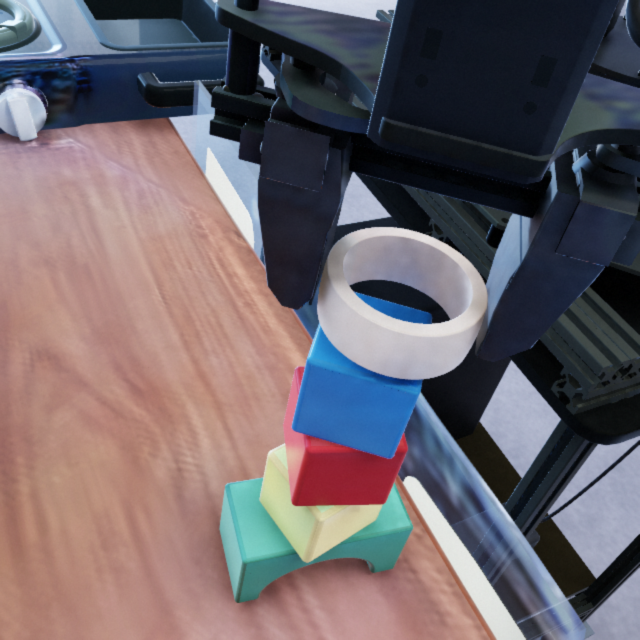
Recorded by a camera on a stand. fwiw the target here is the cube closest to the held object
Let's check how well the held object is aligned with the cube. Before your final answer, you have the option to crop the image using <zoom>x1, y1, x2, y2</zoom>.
<zoom>280, 170, 550, 440</zoom>
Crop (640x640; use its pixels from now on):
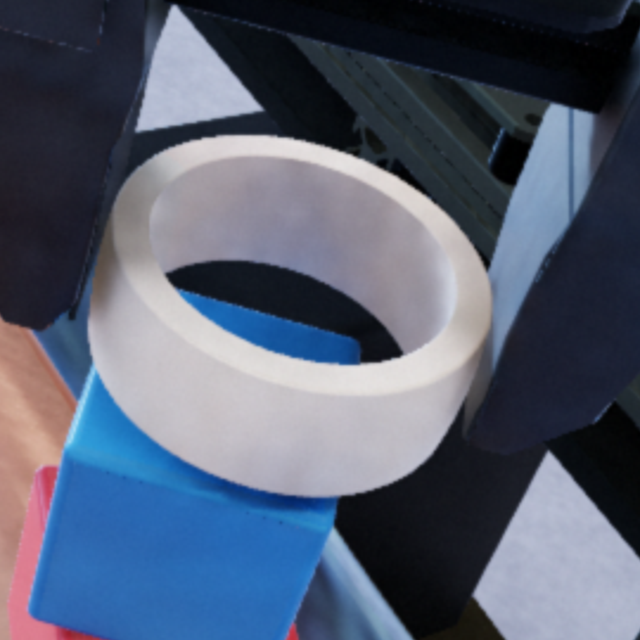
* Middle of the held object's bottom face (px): (269, 358)
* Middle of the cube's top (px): (222, 389)
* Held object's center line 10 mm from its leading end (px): (291, 288)
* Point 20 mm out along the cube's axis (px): (266, 248)
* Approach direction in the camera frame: [-0.17, 0.72, 0.67]
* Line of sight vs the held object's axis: 50°
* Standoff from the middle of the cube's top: 2.7 mm
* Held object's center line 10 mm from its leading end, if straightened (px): (292, 289)
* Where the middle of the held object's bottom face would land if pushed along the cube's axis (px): (263, 375)
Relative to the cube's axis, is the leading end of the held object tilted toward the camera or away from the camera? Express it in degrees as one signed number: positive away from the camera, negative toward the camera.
-1
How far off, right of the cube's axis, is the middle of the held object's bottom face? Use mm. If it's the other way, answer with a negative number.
3.8
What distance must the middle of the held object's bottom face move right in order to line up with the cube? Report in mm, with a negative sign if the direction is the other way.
-3.8
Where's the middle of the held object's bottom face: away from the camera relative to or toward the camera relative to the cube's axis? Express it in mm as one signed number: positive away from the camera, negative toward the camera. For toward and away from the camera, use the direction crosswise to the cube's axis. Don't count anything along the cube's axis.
4.1
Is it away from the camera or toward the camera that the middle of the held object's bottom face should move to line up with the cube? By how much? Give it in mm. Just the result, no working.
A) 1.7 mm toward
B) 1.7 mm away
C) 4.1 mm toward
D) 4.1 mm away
C
